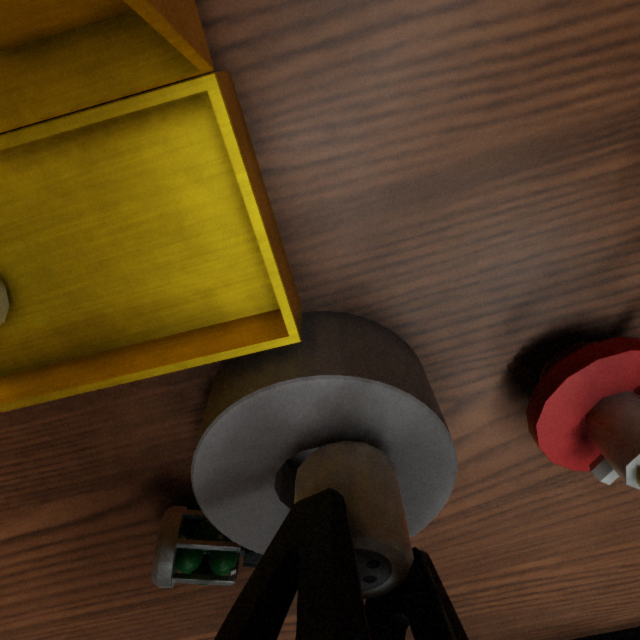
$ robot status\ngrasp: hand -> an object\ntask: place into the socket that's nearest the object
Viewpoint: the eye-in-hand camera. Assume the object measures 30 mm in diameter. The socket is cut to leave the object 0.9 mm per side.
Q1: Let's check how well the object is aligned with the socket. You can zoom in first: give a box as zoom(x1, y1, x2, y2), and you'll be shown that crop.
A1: zoom(270, 360, 540, 630)
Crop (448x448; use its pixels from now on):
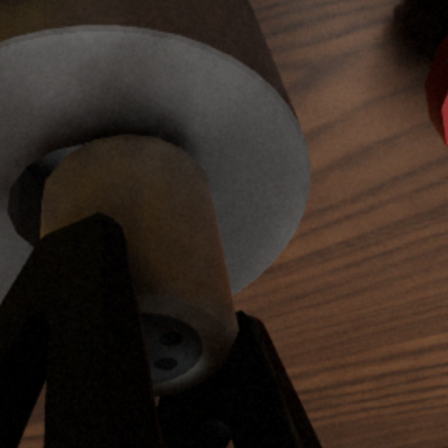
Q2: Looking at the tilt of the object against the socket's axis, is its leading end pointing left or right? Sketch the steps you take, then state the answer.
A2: Leading end at (126, 188)
10 mm back along its center line: (129, 235)
If it were straight, that would be at (131, 233)
The difference has a component of 1.6 px left
At about 5.87 px/mm, that's 1.6 / 5.87 = 0.3 mm
Its back end leans asin(0.3 / 10) = 2° that way, so its leading end points right
Answer: right
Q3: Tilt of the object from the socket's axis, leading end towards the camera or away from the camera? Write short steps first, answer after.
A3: If it were straight, the object would be seen about 48° from end-on
It's seen about 50° from end-on
Its back end leans 50 - 48 = 2° away from the camera, so its leading end points towards the camera
Answer: towards
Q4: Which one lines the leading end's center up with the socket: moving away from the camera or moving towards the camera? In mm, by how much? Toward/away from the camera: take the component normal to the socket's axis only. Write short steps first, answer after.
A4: Leading end at (126, 188), socket at (92, 205)
Gap along the axis ≈ 3.5 mm
Pushed straight in, it lands at (124, 173)
Its miss has a component of 29.5 px towards the camera
Scale that way ≈ 3.74 px/mm
Offset = 29.5 / 3.74 = 7.9 mm
Answer: 7.9 mm away
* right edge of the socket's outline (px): (176, 198)
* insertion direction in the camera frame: [-0.04, -0.49, 0.87]
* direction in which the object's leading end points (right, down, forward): [-0.02, -0.52, 0.85]
